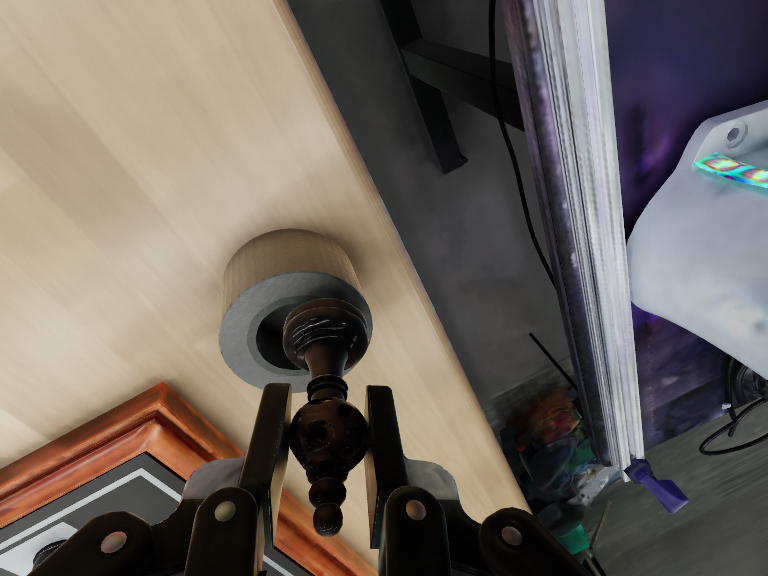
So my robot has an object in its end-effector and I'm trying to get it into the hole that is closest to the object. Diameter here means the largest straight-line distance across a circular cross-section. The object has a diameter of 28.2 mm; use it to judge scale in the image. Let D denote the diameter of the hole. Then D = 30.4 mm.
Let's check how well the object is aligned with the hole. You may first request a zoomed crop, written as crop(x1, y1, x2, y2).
crop(140, 166, 550, 576)
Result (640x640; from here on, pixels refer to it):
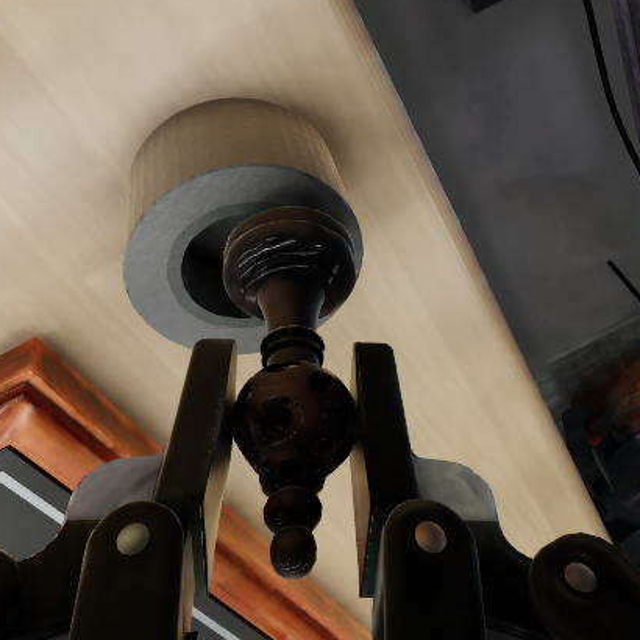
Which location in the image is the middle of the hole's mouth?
(248, 268)
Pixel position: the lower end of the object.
(290, 251)
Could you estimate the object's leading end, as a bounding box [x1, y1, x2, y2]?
[224, 203, 353, 296]
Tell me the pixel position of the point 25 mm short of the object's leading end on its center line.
(291, 340)
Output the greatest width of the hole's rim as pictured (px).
133
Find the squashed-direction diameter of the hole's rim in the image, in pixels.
103
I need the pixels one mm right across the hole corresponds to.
4.4
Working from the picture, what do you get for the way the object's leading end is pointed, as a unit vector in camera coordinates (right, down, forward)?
[-0.10, -0.62, 0.78]
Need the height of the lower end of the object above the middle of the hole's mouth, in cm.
0.89
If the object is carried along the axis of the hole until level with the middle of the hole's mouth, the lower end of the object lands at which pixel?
(284, 229)
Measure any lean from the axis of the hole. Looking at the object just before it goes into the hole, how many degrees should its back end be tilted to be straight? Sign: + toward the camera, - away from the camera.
+6°
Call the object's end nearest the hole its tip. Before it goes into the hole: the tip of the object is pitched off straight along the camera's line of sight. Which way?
Toward the lens
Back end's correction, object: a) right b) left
a
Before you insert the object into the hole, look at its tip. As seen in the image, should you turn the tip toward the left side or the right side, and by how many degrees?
The left side, 9 degrees
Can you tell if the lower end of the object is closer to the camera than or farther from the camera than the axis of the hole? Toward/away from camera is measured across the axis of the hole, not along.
closer
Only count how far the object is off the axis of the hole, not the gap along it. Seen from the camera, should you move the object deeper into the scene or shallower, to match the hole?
Deeper
